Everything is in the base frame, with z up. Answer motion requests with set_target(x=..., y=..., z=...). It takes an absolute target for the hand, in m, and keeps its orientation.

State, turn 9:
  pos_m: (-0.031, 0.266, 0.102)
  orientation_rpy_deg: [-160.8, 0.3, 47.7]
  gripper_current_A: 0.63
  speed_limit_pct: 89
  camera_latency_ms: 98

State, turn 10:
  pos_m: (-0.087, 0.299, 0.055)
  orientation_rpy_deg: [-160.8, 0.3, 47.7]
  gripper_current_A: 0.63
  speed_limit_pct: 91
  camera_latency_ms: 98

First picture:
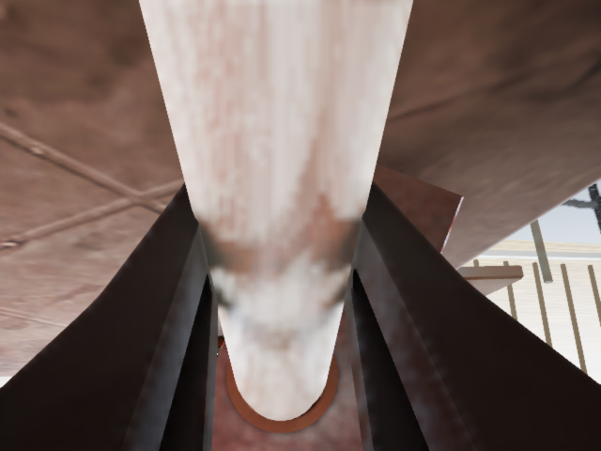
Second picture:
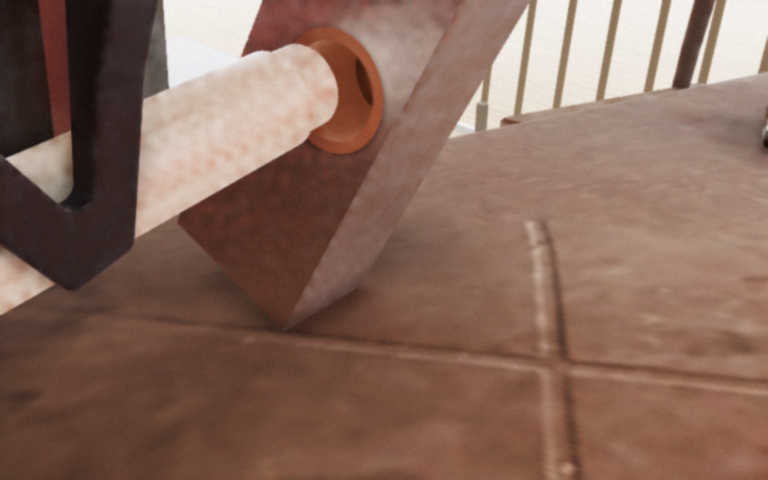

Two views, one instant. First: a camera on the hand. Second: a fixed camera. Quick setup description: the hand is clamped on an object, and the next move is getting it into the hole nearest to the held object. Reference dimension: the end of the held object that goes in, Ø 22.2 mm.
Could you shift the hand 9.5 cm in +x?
set_target(x=0.008, y=0.299, z=0.055)
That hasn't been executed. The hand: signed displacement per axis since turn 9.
(-0.056, 0.033, -0.047)
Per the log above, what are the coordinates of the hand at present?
(-0.087, 0.299, 0.055)
